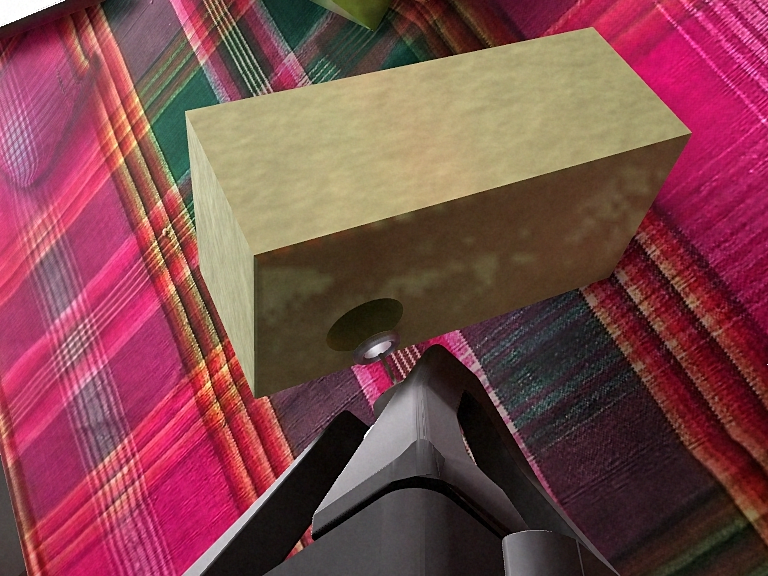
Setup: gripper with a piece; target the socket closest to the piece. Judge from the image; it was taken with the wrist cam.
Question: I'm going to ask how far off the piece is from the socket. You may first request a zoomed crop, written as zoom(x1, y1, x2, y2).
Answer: zoom(280, 240, 450, 410)
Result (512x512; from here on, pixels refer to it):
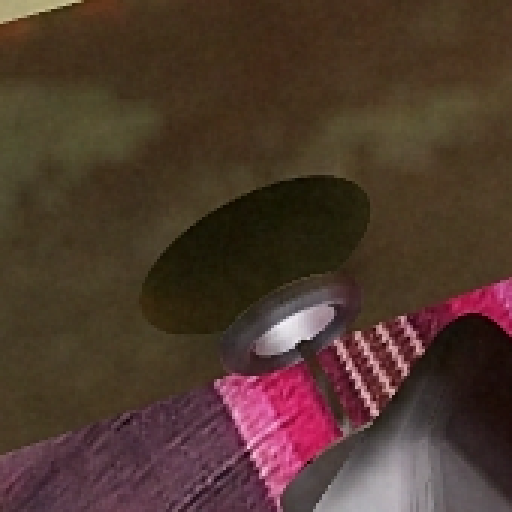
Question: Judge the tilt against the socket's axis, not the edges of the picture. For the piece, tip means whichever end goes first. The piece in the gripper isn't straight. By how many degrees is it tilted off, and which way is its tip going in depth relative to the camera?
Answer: 7°, tip toward the camera
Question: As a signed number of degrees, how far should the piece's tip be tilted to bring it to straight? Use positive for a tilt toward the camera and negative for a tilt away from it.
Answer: -7°
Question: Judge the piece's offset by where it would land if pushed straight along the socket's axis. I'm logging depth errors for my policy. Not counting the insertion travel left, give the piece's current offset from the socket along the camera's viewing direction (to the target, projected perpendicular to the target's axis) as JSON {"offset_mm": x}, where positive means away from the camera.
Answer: {"offset_mm": 8.1}
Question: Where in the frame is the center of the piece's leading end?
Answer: [281, 307]
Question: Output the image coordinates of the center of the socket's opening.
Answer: [256, 257]
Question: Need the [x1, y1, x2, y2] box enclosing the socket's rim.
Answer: [140, 175, 370, 335]
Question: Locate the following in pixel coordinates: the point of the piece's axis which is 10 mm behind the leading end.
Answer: [340, 414]
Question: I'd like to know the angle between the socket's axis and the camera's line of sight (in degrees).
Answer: 62°
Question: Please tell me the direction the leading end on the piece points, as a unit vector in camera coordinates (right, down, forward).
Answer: [-0.46, -0.80, 0.39]
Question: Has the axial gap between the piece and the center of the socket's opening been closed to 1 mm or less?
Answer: Yes
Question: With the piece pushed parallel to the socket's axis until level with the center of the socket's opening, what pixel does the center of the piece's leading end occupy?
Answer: [278, 300]
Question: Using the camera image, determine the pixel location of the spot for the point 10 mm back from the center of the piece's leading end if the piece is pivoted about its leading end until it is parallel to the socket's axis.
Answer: [337, 410]
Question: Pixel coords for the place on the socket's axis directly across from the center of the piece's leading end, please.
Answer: [260, 264]
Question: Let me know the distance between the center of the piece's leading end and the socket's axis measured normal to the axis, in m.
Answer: 0.0081 m
